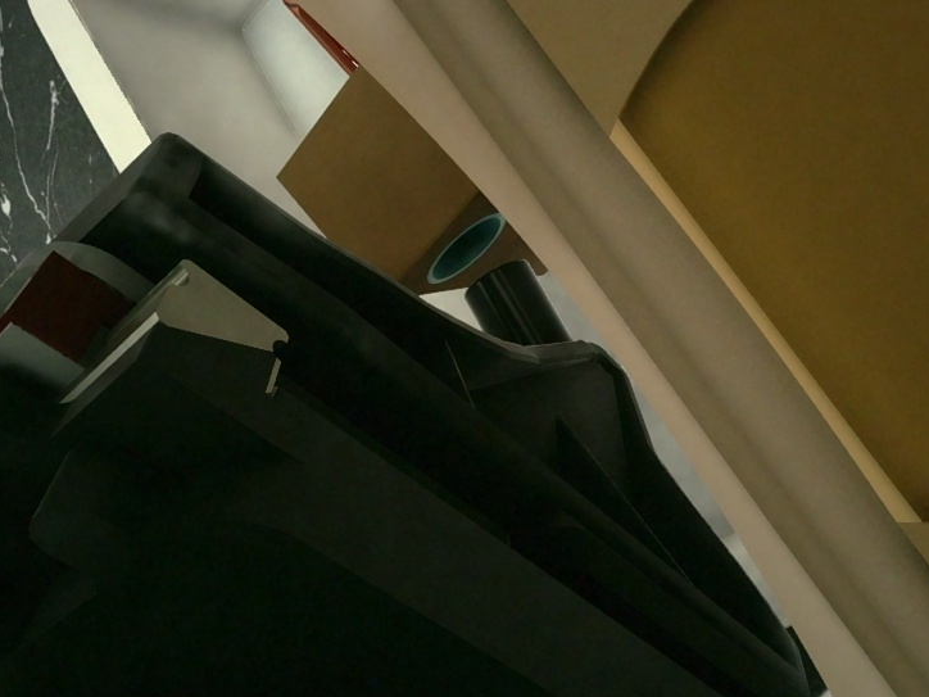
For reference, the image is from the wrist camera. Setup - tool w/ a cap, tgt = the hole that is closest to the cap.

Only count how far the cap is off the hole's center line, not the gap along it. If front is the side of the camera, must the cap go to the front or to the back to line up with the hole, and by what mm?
To the back, 3 mm.

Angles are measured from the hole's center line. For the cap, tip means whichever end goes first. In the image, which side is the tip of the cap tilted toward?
Right
